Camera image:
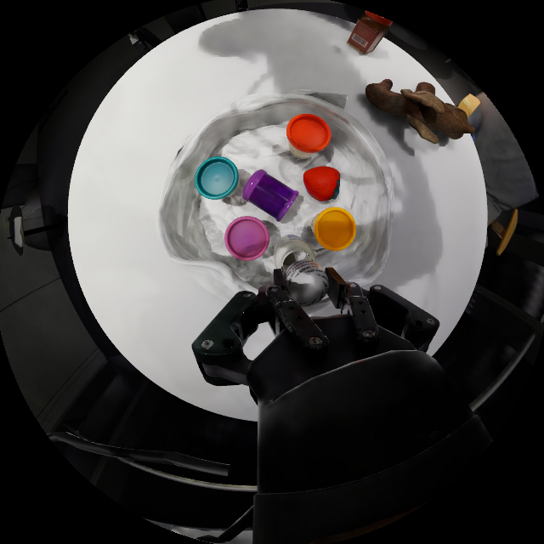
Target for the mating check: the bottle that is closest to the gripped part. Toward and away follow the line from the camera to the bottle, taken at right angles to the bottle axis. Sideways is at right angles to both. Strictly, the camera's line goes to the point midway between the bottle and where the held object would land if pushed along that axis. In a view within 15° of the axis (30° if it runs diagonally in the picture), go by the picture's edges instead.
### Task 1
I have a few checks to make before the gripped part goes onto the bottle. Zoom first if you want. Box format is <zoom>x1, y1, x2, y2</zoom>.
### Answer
<zoom>240, 240, 340, 340</zoom>
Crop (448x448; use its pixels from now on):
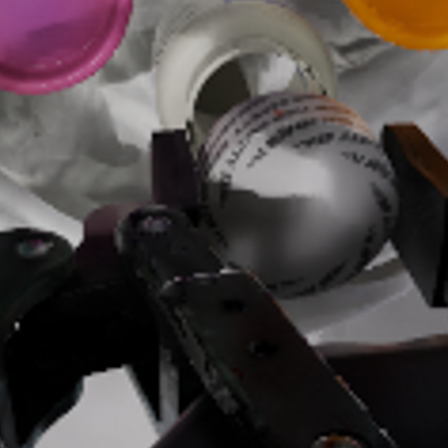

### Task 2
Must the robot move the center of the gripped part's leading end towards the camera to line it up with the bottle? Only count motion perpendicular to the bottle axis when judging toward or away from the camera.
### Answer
Yes

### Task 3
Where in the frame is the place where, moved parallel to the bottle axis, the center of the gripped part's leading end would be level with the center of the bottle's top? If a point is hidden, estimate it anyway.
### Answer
x=270, y=143

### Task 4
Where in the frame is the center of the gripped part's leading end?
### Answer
x=283, y=171

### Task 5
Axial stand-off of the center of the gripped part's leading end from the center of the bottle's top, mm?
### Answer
Hard to tell at this size: about 12 to 32 mm. A closer look would settle it.

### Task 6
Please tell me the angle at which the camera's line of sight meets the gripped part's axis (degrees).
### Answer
31 degrees

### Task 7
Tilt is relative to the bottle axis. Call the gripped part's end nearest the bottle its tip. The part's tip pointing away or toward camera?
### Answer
toward

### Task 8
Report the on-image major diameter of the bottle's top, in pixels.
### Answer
146 px

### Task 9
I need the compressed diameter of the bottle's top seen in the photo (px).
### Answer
139 px

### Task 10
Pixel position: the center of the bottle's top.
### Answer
x=258, y=118

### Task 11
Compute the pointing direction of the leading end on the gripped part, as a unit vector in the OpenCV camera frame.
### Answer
[-0.03, -0.45, 0.89]

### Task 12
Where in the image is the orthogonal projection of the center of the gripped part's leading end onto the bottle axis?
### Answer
x=270, y=144
